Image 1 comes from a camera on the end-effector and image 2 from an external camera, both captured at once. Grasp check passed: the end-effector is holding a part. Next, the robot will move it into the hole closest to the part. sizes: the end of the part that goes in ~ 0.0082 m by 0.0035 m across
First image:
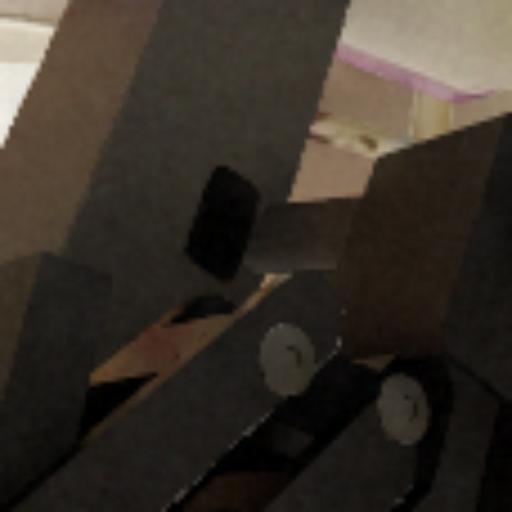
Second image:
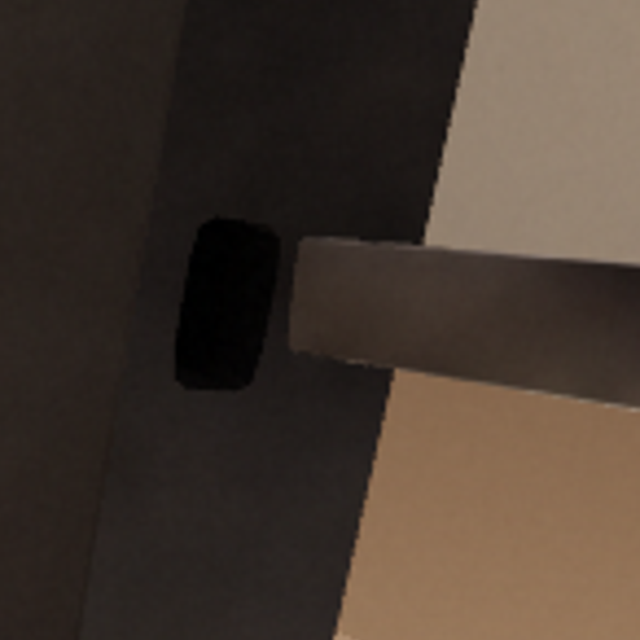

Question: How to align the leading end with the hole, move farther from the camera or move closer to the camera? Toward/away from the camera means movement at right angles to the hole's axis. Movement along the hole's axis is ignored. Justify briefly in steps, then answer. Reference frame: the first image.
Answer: The first image: leading end at [262, 238], hole at [223, 222]
The second image: leading end at [305, 295], hole at [227, 307]
Let g be the gap along the axis, d the offset away from the first image's camera, and s the offset downward in the first image
s ≈ 2.6 mm
In the first image it looks 4.0 mm out along the axis: 0.59 g + 0.81 d - 0.01 s = 4.0
In the second image it looks 4.7 mm out along the axis: 0.62 g - 0.52 d - 0.59 s = 4.7
Solving: g = 8.8 mm, d = -1.5 mm
=> Farther
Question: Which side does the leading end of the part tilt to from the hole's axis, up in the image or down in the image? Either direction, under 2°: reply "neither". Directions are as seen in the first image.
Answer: Up
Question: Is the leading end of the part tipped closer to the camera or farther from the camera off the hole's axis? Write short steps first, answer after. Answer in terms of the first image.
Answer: Leading end at [262, 238]
10 mm back along its center line: [305, 238]
If it were straight, that would be at [315, 228]
The difference has a component of 11.1 px closer to the camera
At about 6.99 px/mm, that's 11.1 / 6.99 = 1.6 mm
Its tail end leans asin(1.6 / 10) = 9° that way, so its leading end points farther from the camera
=> Farther
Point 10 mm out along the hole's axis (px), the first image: [272, 212]
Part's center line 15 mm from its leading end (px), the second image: [467, 316]
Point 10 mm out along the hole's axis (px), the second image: [309, 341]
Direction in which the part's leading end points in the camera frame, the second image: [-0.75, -0.23, 0.62]
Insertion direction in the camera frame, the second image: [-0.67, -0.39, 0.64]
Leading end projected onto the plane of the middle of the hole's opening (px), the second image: [230, 266]
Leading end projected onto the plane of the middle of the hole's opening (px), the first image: [218, 246]
